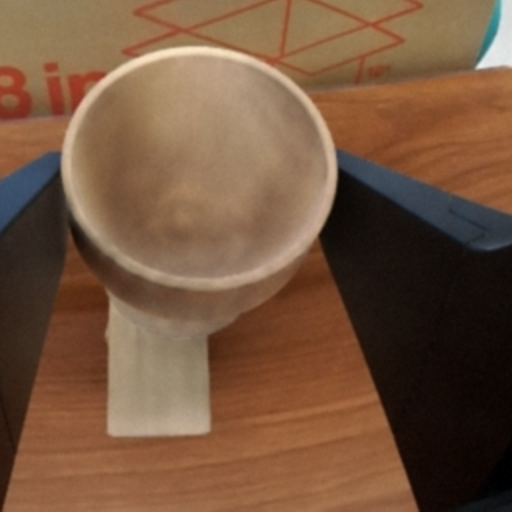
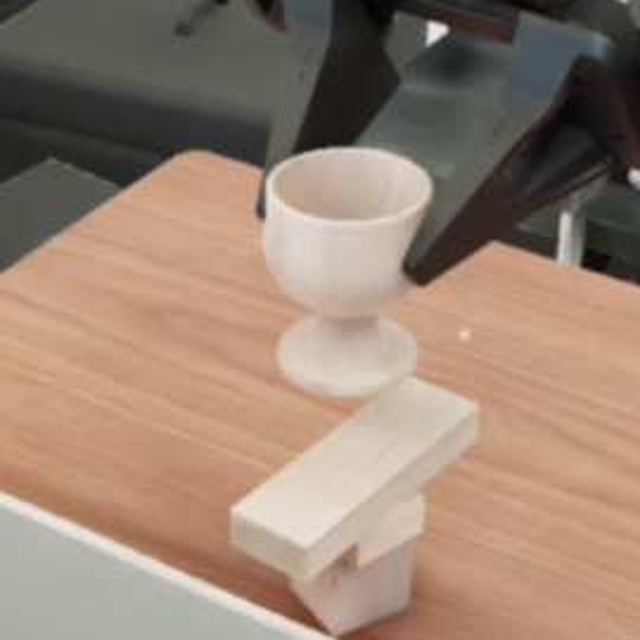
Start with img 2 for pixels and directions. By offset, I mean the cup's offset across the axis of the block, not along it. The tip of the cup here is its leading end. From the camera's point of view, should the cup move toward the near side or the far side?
Toward the near side.

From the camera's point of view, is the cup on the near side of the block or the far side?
The far side.

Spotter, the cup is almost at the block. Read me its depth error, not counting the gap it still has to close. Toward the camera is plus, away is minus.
-4.7 mm

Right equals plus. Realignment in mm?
3.9 mm
